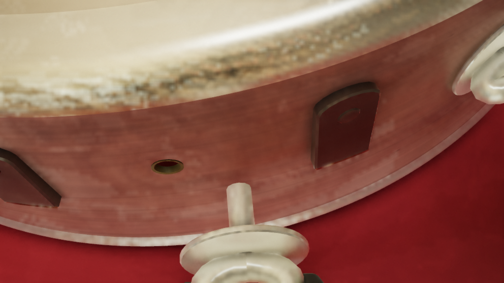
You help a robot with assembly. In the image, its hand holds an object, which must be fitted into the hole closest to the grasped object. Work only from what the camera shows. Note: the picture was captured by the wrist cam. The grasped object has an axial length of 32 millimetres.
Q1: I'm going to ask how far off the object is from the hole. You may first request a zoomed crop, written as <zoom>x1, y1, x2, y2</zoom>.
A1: <zoom>130, 33, 380, 283</zoom>
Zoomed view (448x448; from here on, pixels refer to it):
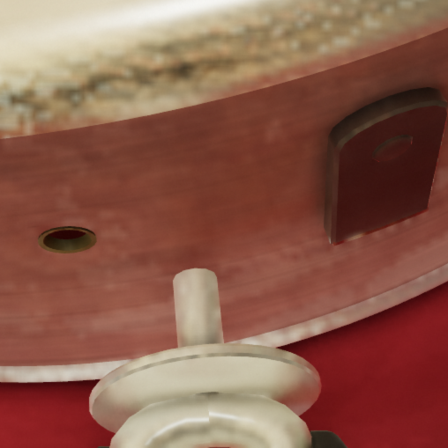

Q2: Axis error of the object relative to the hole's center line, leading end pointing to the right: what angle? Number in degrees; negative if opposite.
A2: 0

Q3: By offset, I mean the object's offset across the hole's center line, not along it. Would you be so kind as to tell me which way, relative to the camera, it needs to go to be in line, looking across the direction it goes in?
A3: Away from the camera

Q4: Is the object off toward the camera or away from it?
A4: toward

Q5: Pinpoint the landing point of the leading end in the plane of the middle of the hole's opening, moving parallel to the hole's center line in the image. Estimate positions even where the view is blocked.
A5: (188, 210)

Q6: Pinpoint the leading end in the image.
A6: (194, 279)

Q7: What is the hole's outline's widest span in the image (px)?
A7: 46 px

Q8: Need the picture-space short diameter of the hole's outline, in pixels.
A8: 20 px

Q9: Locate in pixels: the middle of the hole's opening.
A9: (67, 241)

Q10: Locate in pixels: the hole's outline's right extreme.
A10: (90, 240)

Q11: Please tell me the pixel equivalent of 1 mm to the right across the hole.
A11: 7.4

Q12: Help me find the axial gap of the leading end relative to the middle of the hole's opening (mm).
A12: 10 mm

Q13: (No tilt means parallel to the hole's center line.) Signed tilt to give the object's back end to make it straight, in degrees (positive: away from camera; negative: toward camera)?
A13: +6°

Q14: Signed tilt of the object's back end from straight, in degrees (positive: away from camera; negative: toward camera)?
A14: -6°

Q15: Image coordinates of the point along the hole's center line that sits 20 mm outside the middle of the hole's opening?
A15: (70, 383)

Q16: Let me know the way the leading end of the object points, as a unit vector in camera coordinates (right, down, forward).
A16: [-0.10, -0.83, 0.55]
